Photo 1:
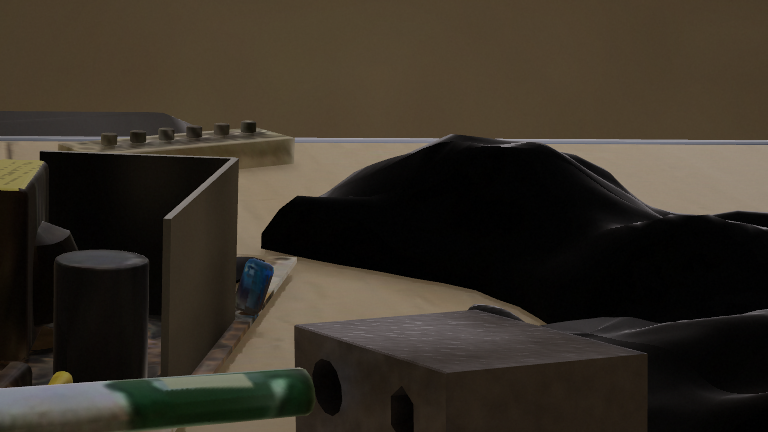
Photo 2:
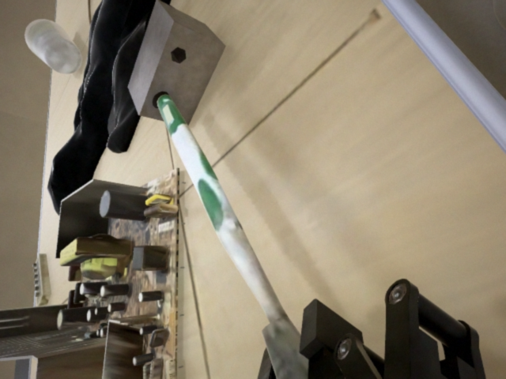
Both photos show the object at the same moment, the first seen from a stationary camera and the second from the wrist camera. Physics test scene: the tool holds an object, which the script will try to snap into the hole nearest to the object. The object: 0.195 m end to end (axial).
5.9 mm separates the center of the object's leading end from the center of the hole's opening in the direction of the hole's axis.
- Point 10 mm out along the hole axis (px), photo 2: (164,107)
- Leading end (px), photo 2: (164,101)
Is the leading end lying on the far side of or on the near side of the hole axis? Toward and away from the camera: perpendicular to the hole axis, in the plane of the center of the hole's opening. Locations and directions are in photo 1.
Near side
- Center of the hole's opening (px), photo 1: (327,387)
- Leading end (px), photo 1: (304,391)
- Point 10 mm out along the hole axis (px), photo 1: (280,391)
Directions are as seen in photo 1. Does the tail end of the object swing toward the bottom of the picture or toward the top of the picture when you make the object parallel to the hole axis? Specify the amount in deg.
1 degree down
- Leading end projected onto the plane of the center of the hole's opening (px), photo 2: (161,97)
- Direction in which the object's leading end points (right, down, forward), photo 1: [0.88, -0.04, 0.47]
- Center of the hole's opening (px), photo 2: (160,100)
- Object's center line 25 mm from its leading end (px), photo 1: (184,401)
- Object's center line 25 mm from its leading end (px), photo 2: (174,120)
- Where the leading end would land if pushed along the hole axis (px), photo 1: (332,388)
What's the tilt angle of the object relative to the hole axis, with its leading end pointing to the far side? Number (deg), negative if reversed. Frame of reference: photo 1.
2
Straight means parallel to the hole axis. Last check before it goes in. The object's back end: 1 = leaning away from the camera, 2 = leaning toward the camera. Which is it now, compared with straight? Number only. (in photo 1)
2
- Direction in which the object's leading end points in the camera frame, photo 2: [-0.43, -0.66, 0.61]
